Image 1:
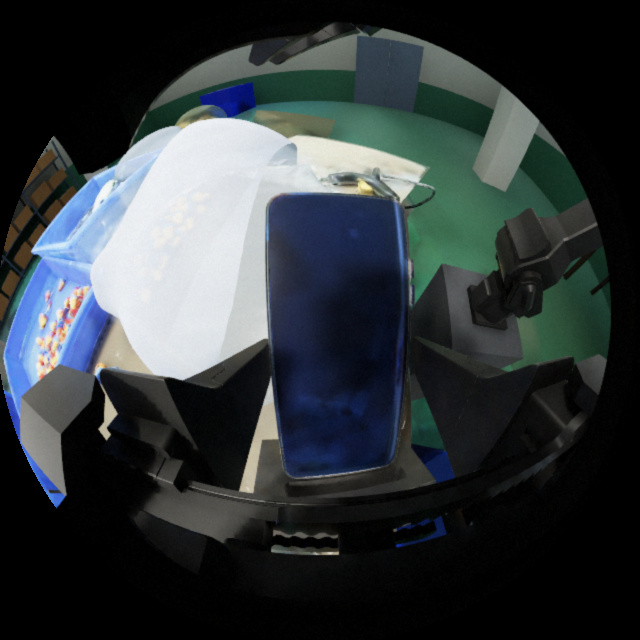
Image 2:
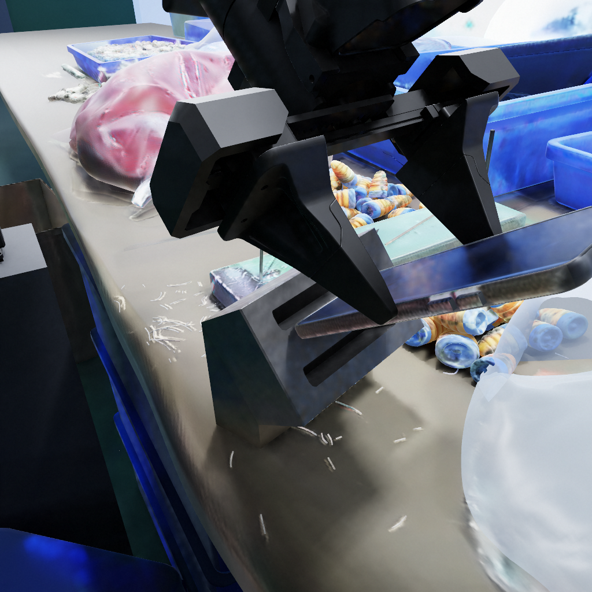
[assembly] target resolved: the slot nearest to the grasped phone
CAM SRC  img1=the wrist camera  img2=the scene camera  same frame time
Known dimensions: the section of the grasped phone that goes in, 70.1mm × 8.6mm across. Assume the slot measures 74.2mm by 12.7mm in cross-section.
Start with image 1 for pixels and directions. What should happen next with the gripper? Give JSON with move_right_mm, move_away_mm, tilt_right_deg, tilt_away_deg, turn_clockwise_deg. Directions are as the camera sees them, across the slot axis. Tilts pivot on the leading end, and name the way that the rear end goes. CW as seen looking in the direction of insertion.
{"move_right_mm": 3.8, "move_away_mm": -9.5, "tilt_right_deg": -1, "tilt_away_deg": 0, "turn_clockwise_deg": -1}
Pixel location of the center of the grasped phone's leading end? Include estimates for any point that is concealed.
(341, 471)
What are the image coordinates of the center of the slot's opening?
(347, 483)
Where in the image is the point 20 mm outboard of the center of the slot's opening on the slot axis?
(348, 460)
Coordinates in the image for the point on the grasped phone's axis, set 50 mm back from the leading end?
(342, 405)
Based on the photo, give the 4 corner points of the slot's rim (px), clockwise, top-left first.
(284, 482), (400, 464), (408, 477), (284, 497)
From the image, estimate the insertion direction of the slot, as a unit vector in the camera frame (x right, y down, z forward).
[0.04, 0.99, 0.12]
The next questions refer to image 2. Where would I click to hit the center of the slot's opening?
(325, 290)
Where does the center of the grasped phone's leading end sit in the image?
(336, 304)
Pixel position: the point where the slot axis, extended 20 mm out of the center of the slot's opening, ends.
(346, 283)
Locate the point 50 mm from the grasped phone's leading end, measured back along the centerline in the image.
(397, 289)
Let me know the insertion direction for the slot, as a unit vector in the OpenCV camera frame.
[-0.53, 0.17, 0.83]
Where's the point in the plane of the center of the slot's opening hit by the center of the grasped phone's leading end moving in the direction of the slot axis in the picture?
(335, 305)
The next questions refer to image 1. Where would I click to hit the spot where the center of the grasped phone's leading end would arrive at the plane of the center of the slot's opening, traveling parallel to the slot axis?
(341, 472)
